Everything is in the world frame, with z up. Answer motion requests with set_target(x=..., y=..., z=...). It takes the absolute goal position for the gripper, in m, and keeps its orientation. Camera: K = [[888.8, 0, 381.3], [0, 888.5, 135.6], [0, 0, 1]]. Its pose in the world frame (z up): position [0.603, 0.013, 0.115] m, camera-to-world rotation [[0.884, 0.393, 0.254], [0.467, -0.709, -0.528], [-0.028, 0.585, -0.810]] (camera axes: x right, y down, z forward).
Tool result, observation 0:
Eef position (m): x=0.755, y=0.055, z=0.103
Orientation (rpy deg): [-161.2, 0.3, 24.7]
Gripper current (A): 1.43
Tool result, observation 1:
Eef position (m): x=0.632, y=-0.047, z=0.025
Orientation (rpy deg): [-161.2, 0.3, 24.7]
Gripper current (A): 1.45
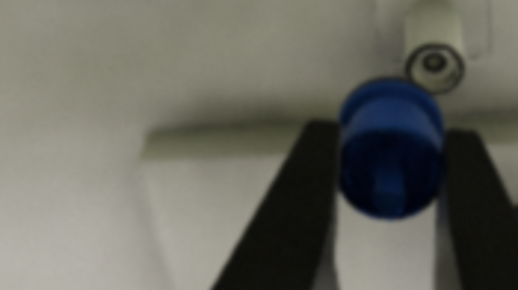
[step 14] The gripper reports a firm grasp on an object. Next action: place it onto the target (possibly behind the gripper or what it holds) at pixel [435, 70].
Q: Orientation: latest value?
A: [-161.2, 0.3, 24.7]

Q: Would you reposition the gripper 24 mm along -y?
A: set_target(x=0.632, y=-0.071, z=0.025)

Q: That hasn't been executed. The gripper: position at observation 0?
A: x=0.755, y=0.055, z=0.103
